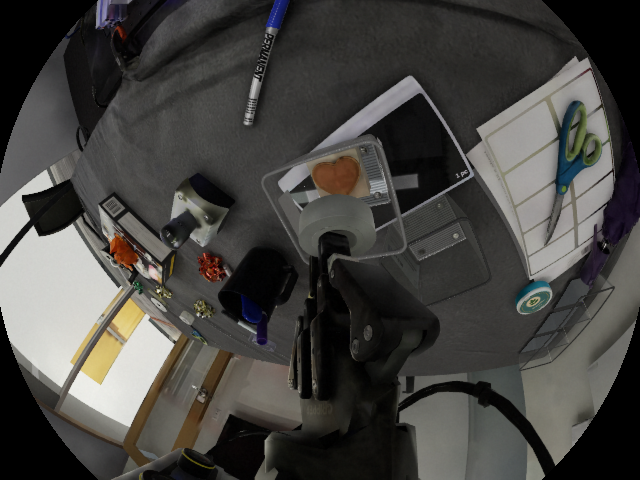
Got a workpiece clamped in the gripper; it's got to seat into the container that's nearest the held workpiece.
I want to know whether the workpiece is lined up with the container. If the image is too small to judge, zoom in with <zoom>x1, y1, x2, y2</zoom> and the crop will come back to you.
<zoom>230, 50, 520, 340</zoom>
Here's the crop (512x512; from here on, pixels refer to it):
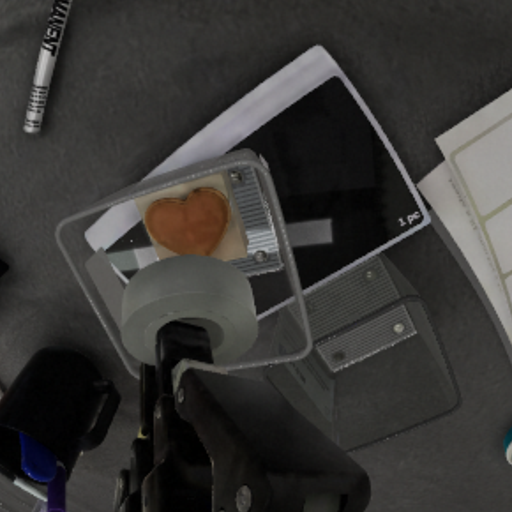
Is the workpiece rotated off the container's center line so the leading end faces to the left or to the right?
left
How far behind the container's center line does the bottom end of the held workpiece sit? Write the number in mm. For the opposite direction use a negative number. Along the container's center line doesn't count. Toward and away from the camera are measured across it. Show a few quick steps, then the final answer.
Leading end at (187, 300), container at (186, 291)
Gap along the axis ≈ 11.8 mm
Pushed straight in, it lands at (192, 286)
Its miss has a component of 7.4 px toward the viewer
Scale that way ≈ 1.88 px/mm
Offset = 7.4 / 1.88 = 3.9 mm
Answer: -3.9
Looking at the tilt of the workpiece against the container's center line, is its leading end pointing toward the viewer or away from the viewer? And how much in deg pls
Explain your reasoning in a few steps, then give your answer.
Leading end at (187, 300)
10 mm back along its center line: (188, 319)
If it were straight, that would be at (183, 314)
The difference has a component of 4.5 px away from the viewer
At about 1.99 px/mm, that's 4.5 / 1.99 = 2.3 mm
Its tail end leans asin(2.3 / 10) = 13° that way, so its leading end points toward the viewer
Answer: 13° toward
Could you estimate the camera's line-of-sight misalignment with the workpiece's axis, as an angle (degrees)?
51
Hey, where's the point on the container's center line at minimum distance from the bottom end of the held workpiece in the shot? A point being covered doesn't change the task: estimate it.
(181, 306)
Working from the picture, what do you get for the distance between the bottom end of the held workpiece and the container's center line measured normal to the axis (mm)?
4.3
